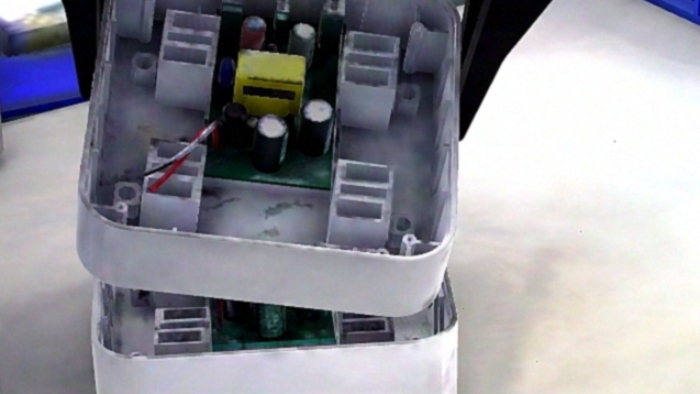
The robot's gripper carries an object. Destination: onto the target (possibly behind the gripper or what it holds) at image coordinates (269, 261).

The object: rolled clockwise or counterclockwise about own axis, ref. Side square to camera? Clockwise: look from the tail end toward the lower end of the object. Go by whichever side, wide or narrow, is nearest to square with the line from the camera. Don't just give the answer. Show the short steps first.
Across its lower end, its midline runs from [90, 140] to [444, 180]
Square to the camera, that would run from [91, 133] to [443, 187]
So it's rolled about 3° counterclockwise
Answer: Counterclockwise

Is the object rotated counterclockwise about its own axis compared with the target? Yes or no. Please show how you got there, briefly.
Across its lower end, its midline runs from [90, 140] to [444, 180]
Matched to the target, that would run from [89, 153] to [443, 166]
So it's rolled about 6° clockwise
Answer: No

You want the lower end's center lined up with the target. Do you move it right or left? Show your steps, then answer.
Lower end at [268, 160], target at [269, 261]
Gap along the axis ≈ 29.9 mm
Pushed straight on, it lands at [272, 260]
Its miss has a component of 3.2 px right
Scale that way ≈ 3.76 px/mm
Offset = 3.2 / 3.76 = 0.9 mm
Answer: Left

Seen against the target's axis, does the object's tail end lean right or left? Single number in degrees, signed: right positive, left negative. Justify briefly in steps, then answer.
Lower end at [268, 160]
20 mm back along its center line: [275, 110]
If it were straight, that would be at [265, 90]
The difference has a component of 9.7 px right
At about 3.91 px/mm, that's 9.7 / 3.91 = 2.5 mm
Its tail end leans asin(2.5 / 20) = 7° that way, so its lower end points left
Answer: 7

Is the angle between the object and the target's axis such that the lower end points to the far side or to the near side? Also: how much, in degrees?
24° to the far side

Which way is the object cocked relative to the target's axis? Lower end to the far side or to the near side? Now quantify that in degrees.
24° to the far side

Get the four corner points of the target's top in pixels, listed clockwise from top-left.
[94, 189], [427, 171], [465, 341], [88, 363]

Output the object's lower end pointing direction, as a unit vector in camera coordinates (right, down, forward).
[-0.12, 0.62, 0.77]
